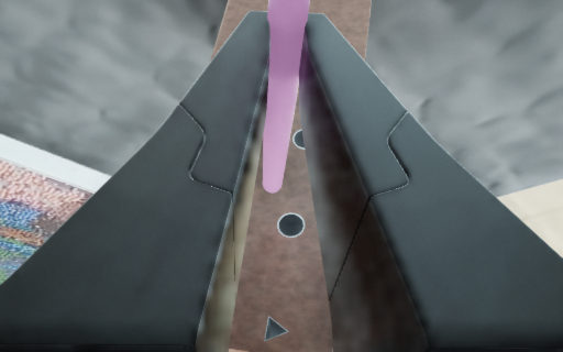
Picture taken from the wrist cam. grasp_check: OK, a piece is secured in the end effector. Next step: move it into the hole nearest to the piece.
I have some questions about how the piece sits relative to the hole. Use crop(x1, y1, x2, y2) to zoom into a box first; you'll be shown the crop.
crop(180, 90, 350, 260)
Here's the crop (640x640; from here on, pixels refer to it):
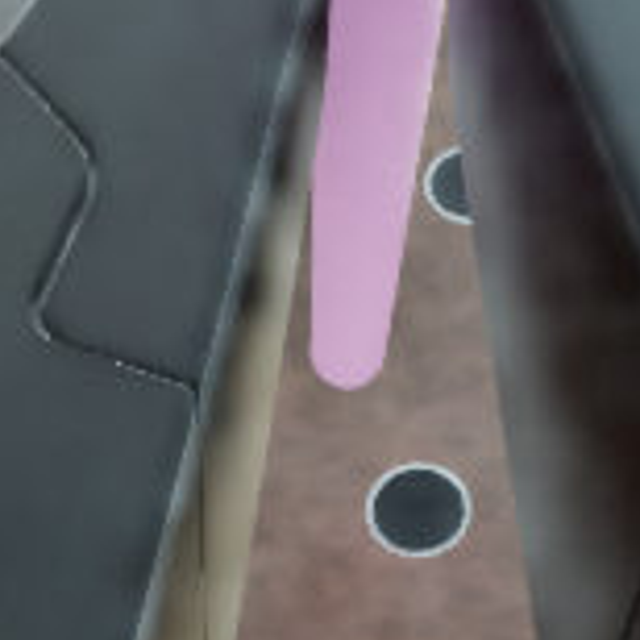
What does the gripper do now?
Swing the piece's back end 6° left and 2° to the far side, pivoting on its leading end. Shift the piece 4.3 mm right and 6.3 mm to the near side. Then slide it straight in.
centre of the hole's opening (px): x=418, y=509
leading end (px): x=346, y=359
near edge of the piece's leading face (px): x=349, y=392
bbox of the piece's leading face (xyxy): [310, 328, 383, 391]
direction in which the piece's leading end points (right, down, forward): [-0.06, 0.49, 0.87]
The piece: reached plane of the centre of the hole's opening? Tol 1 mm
no
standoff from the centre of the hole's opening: 12.9 mm
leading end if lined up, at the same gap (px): x=413, y=428
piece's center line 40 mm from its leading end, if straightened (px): x=306, y=6
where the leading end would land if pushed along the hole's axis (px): x=356, y=443
